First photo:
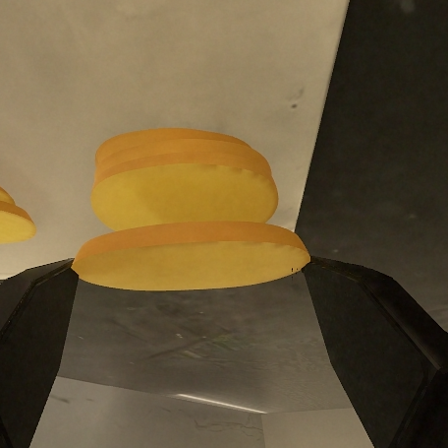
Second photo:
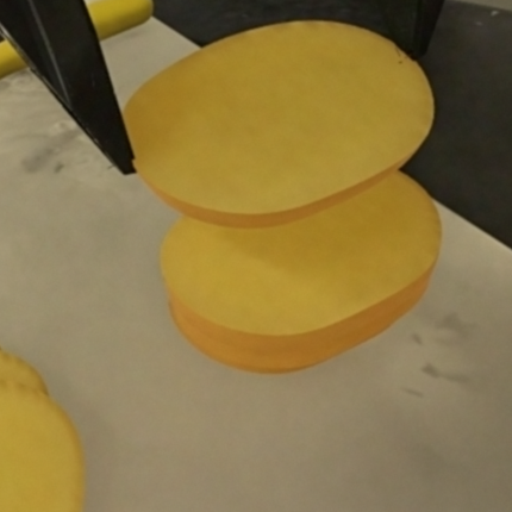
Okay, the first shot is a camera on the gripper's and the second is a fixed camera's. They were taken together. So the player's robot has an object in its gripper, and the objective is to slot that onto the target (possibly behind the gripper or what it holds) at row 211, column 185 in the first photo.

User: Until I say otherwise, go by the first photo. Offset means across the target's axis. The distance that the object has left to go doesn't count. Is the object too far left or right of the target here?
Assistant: right
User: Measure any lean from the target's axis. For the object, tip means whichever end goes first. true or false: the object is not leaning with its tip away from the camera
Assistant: true
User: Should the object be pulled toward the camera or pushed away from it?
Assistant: pushed
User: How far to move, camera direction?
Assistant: 13 mm away from the camera.
